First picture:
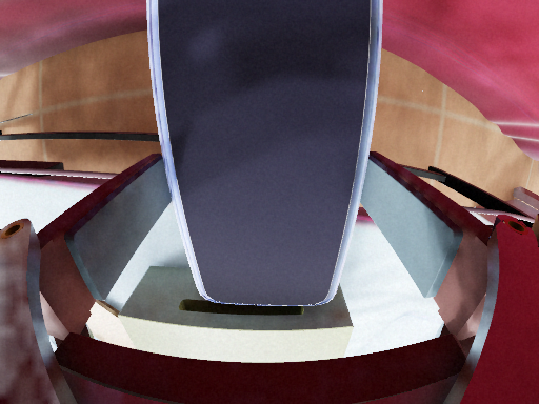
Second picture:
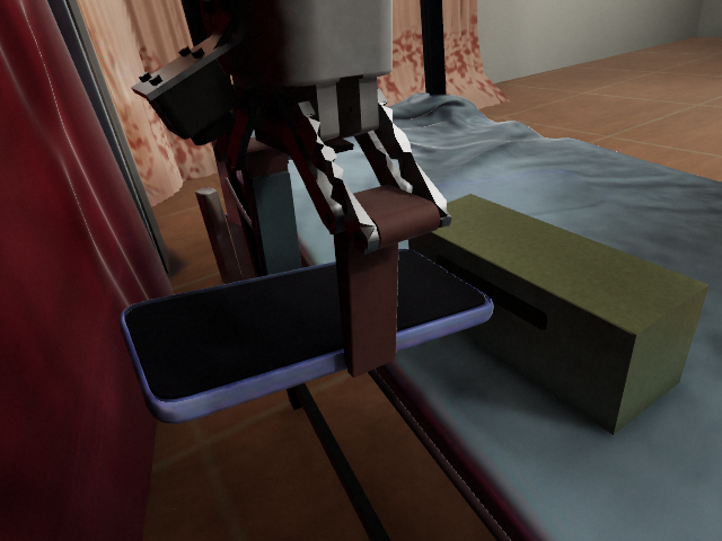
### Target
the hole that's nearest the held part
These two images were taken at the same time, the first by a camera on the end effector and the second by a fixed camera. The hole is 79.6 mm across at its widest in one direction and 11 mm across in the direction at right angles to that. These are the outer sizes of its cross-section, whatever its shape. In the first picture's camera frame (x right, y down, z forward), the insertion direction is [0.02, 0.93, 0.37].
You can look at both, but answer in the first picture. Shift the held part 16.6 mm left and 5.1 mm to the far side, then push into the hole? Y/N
No. Swing the held part's tail end 10.6° to the far side, pivoting on its leading end. Then make that move, and guide it straight in.
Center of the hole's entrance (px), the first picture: [239, 308]
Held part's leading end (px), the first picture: [266, 301]
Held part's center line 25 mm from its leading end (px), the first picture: [265, 273]
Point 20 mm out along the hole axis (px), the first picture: [236, 284]
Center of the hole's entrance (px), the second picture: [485, 289]
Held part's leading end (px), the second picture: [450, 278]
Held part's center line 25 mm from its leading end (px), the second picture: [413, 287]
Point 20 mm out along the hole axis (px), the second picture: [457, 303]
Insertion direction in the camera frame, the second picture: [0.83, -0.36, 0.42]
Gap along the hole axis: 9.8 mm
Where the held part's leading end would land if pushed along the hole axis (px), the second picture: [463, 271]
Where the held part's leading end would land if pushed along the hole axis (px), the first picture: [266, 312]
